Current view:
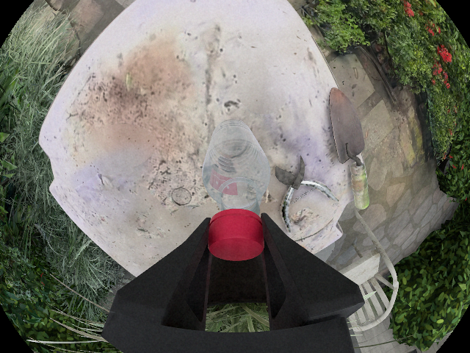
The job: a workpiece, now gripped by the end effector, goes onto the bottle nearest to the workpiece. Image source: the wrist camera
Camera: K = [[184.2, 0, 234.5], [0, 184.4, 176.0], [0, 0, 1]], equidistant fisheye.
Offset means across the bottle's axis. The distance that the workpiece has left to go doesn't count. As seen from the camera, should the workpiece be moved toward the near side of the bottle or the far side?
near
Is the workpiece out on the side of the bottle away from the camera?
Yes
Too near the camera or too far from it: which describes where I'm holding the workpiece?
Too far from it.
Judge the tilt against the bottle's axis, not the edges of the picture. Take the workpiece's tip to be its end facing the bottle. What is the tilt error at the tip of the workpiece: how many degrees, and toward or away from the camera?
15.0° toward the camera
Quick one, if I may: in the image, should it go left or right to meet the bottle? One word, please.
right
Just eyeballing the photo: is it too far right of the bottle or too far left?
It's too far left.
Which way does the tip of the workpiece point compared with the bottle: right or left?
Right
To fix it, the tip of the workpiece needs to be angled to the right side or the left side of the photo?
It needs to be angled to the left side.
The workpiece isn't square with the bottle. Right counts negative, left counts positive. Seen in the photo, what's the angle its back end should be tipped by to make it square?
-3.8°
